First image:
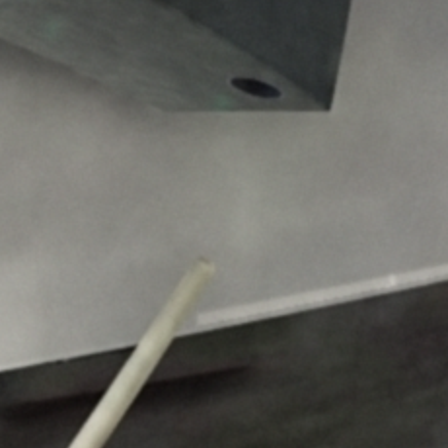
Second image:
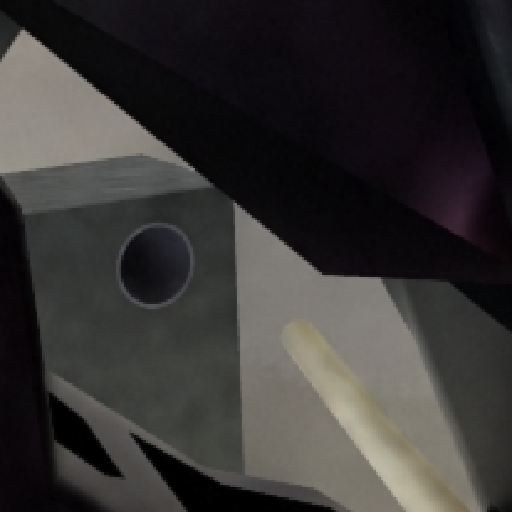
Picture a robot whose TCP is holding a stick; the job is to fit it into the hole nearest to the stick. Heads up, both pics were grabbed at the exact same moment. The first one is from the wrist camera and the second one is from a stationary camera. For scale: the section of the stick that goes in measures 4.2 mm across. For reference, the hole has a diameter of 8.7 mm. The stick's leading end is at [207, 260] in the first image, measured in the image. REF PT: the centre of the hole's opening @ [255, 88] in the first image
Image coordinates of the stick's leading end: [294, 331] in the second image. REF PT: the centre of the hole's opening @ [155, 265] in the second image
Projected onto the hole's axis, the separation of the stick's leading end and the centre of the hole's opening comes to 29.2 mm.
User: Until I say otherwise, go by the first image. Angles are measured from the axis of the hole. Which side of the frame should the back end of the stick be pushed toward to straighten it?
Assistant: Right
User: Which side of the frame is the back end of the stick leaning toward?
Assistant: Left
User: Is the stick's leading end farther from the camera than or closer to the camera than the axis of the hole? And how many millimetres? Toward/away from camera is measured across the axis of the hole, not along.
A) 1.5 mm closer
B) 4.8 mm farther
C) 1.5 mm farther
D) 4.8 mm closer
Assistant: C
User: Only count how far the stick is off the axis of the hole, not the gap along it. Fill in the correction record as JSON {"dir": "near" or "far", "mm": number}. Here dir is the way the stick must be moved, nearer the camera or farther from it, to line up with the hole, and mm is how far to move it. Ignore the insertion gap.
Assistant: {"dir": "near", "mm": 1.5}
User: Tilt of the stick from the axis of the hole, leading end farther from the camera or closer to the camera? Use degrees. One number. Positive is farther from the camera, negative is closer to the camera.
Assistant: -8
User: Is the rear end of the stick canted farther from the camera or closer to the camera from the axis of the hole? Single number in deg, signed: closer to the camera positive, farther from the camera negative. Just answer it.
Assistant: -8
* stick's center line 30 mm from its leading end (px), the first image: [109, 410]
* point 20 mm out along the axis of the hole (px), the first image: [227, 205]
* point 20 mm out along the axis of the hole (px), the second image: [244, 299]
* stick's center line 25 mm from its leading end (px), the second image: [400, 464]
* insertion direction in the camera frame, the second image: [-0.43, -0.21, 0.88]
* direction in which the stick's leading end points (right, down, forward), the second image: [-0.32, -0.50, 0.80]
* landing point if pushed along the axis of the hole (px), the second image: [160, 278]
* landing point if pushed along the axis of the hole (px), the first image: [250, 89]
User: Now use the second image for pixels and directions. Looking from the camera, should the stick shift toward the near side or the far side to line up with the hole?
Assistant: Near side
